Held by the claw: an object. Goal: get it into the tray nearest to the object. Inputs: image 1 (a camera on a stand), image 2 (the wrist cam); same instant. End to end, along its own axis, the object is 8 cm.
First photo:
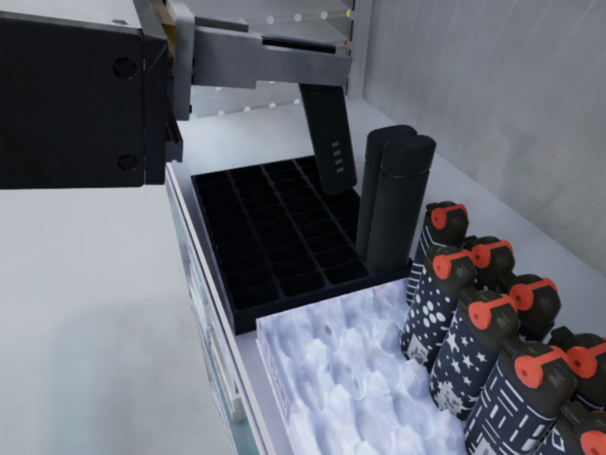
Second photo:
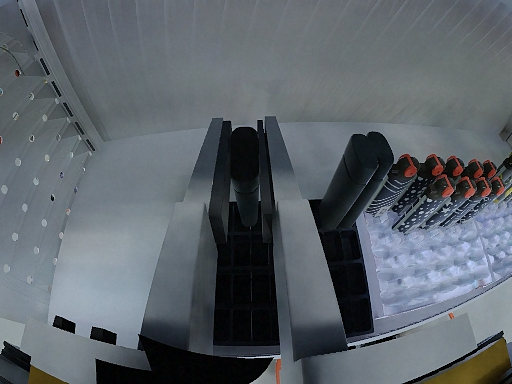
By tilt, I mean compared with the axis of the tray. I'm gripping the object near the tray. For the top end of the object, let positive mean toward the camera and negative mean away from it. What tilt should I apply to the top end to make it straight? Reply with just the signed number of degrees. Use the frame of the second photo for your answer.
-14.5
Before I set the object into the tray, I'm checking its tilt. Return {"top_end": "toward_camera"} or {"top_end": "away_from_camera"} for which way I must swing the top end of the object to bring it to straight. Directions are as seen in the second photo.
{"top_end": "away_from_camera"}
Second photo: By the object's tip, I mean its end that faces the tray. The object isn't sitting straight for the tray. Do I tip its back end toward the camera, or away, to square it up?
Away
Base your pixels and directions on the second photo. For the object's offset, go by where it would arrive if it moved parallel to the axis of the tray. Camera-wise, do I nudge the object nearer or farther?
nearer
